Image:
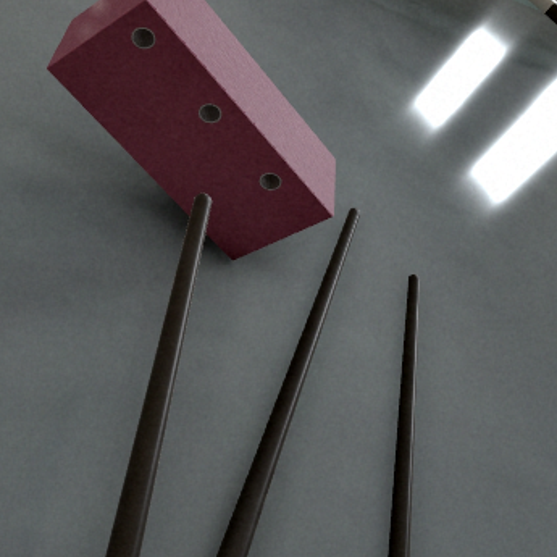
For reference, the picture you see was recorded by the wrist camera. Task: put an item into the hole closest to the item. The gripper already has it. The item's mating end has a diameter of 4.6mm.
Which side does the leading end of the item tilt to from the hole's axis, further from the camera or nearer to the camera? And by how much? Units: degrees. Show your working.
If it were straight, the item would be seen about 42° from end-on
It's seen about 45° from end-on
Its rear end leans 45 - 42 = 3° further from the camera, so its leading end points nearer to the camera
Answer: nearer, 3°

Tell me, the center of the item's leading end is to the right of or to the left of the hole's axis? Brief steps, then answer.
Leading end at [203, 197], hole at [210, 113]
Gap along the axis ≈ 34.5 mm
Pushed straight in, it lands at [220, 116]
Its miss has a component of 11.0 px to the right
Scale that way ≈ 3.62 px/mm
Offset = 11.0 / 3.62 = 3.0 mm
Answer: right
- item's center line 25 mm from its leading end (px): [186, 275]
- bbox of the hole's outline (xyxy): [200, 105, 220, 121]
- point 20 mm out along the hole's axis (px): [199, 158]
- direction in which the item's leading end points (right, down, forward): [0.20, -0.67, 0.71]
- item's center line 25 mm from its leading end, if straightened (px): [188, 271]
